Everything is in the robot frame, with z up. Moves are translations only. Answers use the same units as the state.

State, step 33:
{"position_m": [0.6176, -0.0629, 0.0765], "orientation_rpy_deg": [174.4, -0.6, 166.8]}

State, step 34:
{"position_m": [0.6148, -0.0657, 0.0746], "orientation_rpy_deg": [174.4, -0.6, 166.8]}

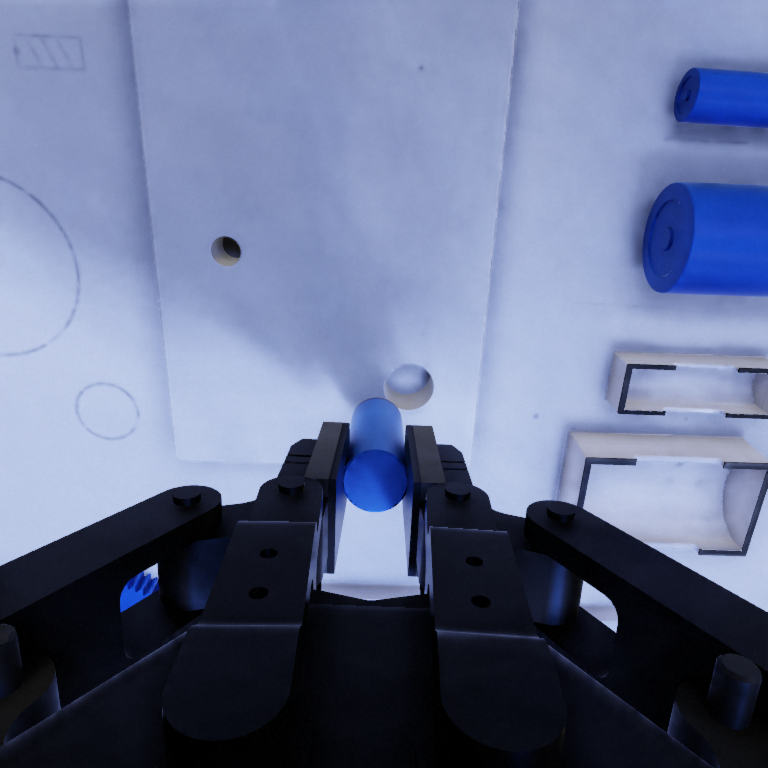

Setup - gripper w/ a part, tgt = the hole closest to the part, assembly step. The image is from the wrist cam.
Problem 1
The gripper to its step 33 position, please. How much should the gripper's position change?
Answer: [0.0028, 0.0028, 0.0019]
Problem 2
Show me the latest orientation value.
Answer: [174.4, -0.6, 166.8]
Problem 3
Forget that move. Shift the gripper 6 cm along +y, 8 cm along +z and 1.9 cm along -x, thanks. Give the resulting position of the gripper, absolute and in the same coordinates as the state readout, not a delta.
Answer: [0.5958, -0.0057, 0.1546]
